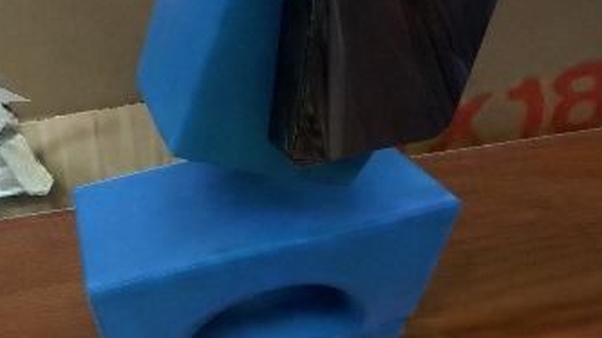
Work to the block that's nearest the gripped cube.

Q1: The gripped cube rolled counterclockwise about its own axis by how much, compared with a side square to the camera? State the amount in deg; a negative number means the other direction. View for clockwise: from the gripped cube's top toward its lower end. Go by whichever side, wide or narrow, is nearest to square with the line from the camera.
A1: +29
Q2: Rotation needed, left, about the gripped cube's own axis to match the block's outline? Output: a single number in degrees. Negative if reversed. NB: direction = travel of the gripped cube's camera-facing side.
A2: 0
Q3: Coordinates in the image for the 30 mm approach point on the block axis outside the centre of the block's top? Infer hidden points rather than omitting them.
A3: (244, 8)
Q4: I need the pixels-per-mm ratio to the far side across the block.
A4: 3.5
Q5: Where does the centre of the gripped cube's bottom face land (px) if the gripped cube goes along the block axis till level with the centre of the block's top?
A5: (233, 184)
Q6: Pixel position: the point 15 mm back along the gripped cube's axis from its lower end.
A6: (273, 36)
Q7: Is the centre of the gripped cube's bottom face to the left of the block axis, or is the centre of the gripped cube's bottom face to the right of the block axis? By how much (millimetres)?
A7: left, 1.7 mm
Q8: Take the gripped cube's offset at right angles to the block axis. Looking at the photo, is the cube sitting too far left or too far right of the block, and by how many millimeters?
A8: Too far left, 1.7 mm
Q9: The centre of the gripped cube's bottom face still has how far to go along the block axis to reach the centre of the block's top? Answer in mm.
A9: 10.8 mm
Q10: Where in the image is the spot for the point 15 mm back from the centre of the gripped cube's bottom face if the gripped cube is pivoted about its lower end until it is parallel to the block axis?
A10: (231, 36)
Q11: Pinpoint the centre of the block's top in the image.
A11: (242, 193)
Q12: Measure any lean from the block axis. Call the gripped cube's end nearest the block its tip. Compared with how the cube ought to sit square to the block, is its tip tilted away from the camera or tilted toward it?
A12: Toward it
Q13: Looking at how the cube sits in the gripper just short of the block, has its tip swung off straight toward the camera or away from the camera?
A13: Its tip has swung 11° toward the camera.
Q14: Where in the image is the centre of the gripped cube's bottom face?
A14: (232, 131)
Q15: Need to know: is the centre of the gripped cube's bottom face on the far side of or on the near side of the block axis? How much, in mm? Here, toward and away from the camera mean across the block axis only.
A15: far side, 2.7 mm
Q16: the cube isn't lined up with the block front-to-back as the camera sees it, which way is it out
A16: back, away from the camera
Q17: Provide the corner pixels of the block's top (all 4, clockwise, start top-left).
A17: (71, 186), (361, 117), (468, 201), (83, 295)
